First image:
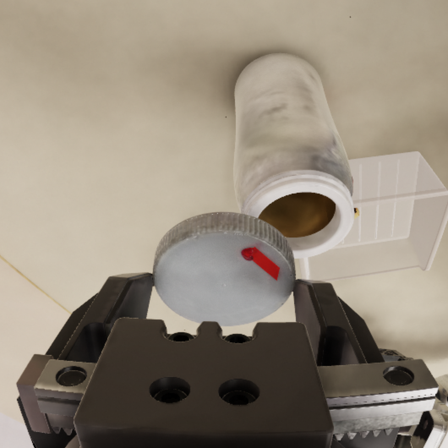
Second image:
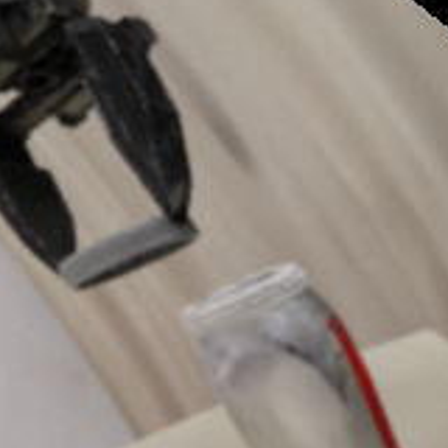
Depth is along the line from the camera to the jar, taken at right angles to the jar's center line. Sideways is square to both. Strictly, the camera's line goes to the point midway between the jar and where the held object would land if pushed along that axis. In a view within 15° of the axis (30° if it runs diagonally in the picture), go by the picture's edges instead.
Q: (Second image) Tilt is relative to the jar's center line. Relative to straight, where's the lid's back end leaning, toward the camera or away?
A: It's leaning away from the camera.
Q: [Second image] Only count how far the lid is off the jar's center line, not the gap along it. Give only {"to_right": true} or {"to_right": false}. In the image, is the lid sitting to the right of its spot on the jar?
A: {"to_right": false}
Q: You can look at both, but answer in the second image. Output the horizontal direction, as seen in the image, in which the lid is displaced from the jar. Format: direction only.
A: left
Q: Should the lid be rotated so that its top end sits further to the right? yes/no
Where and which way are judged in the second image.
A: no
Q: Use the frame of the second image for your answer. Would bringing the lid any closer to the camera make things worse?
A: No
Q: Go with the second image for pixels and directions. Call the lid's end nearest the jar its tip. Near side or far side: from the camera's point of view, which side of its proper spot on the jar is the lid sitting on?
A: Far side
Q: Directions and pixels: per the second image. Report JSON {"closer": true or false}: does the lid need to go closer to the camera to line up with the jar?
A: {"closer": true}
